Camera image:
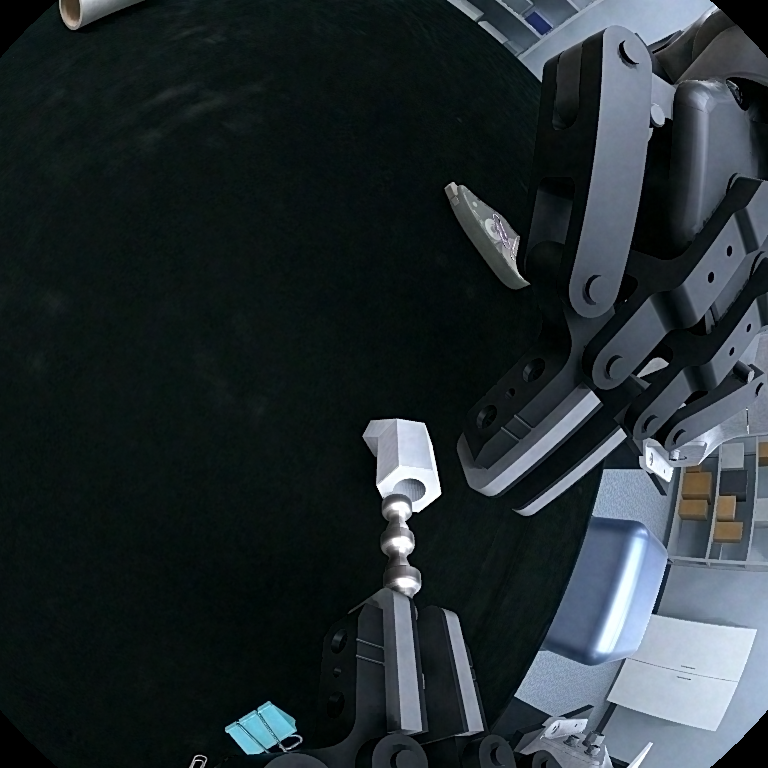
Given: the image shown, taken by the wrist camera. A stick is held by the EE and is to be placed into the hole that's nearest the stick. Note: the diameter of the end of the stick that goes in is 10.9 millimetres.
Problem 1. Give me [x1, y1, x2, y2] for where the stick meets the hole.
[330, 430, 480, 580]
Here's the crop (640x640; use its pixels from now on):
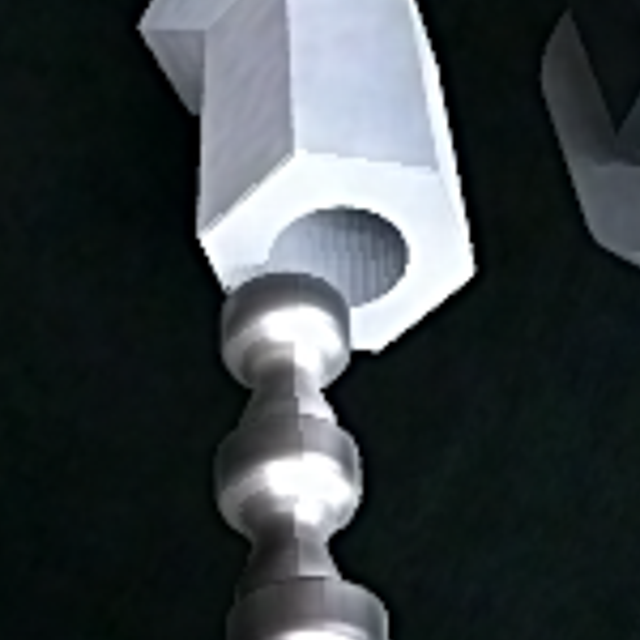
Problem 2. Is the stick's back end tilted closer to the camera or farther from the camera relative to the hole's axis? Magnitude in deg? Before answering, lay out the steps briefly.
If it were straight, the stick would be seen about 44° from end-on
It's seen about 44° from end-on
Its back end leans 44 - 44 = 0°
Answer: 0°
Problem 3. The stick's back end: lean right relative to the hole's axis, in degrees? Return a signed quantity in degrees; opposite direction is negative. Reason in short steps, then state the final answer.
Leading end at (285, 315)
30 mm back along its center line: (291, 604)
If it were straight, that would be at (293, 602)
The difference has a component of 2.3 px left
At about 14.38 px/mm, that's 2.3 / 14.38 = 0.2 mm
Its back end leans asin(0.2 / 30) = 0° that way
Answer: 0
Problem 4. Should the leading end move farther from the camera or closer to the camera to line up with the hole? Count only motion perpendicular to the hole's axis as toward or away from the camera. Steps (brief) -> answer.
Leading end at (285, 315), hole at (338, 259)
Gap along the axis ≈ 2.2 mm
Pushed straight in, it lands at (284, 297)
Its miss has a component of 35.0 px farther from the camera
Scale that way ≈ 8.53 px/mm
Offset = 35.0 / 8.53 = 4.1 mm
Answer: Closer
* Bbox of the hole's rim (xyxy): [268, 206, 408, 309]
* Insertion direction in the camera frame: [0.01, -0.41, 0.91]
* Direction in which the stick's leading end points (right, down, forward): [0.01, -0.42, 0.91]
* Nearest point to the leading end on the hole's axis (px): (340, 276)
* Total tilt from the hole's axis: 0°
